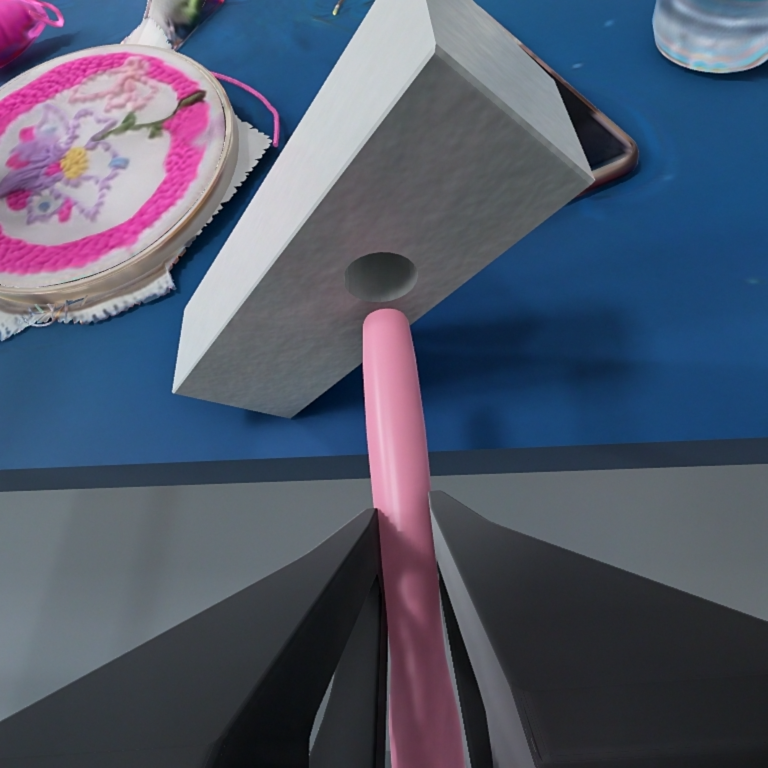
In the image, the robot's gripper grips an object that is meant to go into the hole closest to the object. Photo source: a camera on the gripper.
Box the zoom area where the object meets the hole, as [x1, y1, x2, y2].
[190, 180, 560, 550]
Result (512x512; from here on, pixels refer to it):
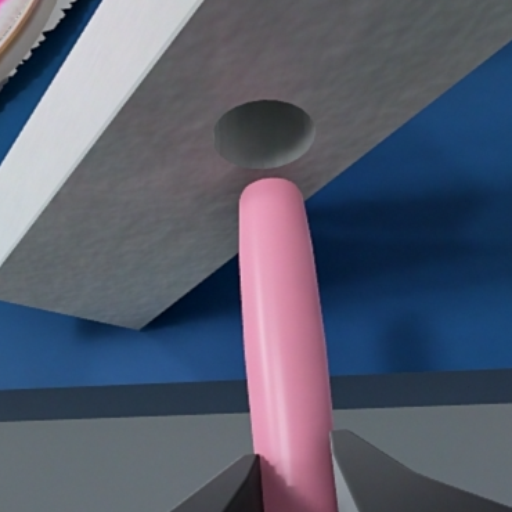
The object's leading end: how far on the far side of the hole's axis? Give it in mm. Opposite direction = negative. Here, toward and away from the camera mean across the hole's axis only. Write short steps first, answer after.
Leading end at (270, 193), hole at (263, 136)
Gap along the axis ≈ 4.1 mm
Pushed straight in, it lands at (268, 176)
Its miss has a component of 39.7 px away from the camera
Scale that way ≈ 3.5 px/mm
Offset = 39.7 / 3.5 = 11.3 mm
So: 11.3
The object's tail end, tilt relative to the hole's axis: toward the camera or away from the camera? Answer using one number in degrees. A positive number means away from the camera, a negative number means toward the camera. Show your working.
If it were straight, the object would be seen about 54° from end-on
It's seen about 58° from end-on
Its tail end leans 58 - 54 = 4° away from the camera, so its leading end points toward the camera
So: 4
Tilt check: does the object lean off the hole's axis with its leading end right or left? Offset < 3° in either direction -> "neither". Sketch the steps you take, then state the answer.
Leading end at (270, 193)
50 mm back along its center line: (296, 468)
If it were straight, that would be at (295, 464)
The difference has a component of 1.4 px right
At about 6.53 px/mm, that's 1.4 / 6.53 = 0.2 mm
Its tail end leans asin(0.2 / 50) = 0° that way
So: neither
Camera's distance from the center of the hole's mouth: 11.9 cm
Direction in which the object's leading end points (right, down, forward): [-0.08, -0.91, 0.41]
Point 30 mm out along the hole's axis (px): (277, 289)
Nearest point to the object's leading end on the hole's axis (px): (265, 155)
